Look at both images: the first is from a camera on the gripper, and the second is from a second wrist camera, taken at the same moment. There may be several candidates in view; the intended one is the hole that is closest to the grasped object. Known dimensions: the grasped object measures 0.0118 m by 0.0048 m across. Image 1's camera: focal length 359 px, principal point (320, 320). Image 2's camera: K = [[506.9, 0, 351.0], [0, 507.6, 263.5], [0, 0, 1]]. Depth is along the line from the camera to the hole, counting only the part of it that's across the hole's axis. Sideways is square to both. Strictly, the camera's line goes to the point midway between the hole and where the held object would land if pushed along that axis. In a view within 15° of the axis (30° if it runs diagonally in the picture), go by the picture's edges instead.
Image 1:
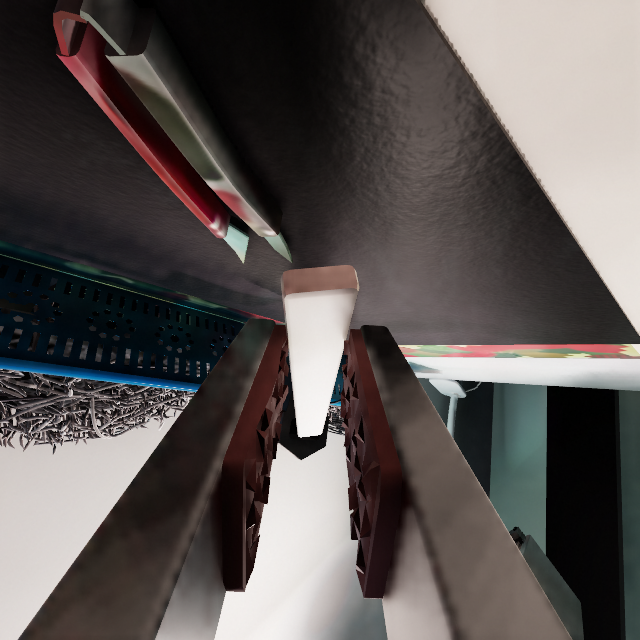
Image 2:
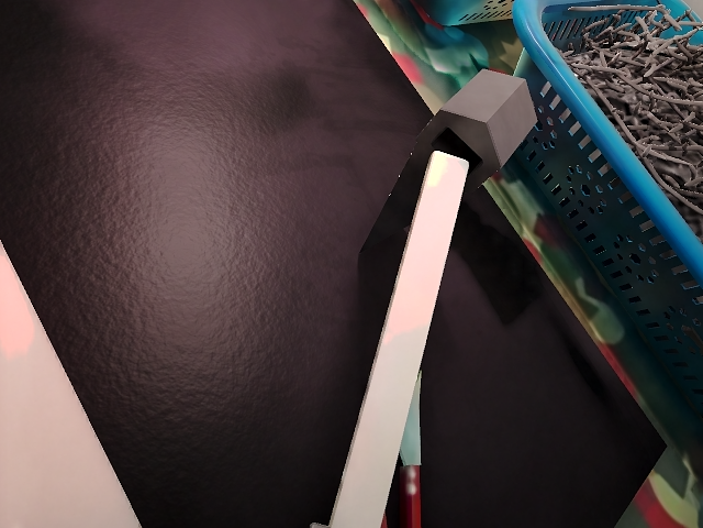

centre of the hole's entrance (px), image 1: (305, 429)
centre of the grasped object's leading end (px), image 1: (309, 431)
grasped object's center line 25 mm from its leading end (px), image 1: (310, 421)
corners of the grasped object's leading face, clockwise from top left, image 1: (297, 427), (321, 424), (322, 434), (298, 438)
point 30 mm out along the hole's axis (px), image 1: (333, 439)
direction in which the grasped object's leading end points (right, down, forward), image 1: [-0.04, 0.45, 0.89]
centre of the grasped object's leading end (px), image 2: (450, 158)
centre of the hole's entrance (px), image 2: (456, 152)
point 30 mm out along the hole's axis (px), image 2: (410, 203)
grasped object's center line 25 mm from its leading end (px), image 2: (431, 230)
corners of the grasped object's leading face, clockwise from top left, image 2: (433, 148), (471, 160), (465, 167), (429, 155)
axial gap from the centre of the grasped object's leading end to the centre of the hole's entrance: 4.3 mm
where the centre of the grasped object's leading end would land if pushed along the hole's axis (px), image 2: (456, 151)
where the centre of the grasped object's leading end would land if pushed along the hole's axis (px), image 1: (306, 430)
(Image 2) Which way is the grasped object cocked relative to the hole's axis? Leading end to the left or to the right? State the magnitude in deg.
24.2 deg left
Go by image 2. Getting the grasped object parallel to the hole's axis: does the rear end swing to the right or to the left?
left
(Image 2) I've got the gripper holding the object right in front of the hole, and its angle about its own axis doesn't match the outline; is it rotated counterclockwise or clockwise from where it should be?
It's rotated 11.1° counterclockwise from where it should be.
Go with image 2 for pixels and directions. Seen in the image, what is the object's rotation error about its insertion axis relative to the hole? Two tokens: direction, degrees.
anticlockwise 11.1
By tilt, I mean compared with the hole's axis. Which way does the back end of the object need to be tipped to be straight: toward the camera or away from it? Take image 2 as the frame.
The back end needs to be tipped toward the camera.
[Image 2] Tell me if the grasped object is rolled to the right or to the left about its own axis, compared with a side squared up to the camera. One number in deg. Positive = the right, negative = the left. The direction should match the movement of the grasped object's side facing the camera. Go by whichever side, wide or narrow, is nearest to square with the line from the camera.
10.2
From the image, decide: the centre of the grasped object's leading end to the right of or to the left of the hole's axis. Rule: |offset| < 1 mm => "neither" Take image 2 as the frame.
neither
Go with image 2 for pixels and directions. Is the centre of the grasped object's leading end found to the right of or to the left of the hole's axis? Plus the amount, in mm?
0.4 mm left
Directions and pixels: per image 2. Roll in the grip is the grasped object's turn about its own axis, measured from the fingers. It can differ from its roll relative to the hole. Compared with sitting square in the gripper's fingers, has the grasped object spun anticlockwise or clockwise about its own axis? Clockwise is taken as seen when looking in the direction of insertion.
anticlockwise
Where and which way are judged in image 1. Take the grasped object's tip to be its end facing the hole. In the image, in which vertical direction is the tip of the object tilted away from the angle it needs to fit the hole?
Down
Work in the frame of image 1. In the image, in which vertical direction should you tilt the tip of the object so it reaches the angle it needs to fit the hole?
Up
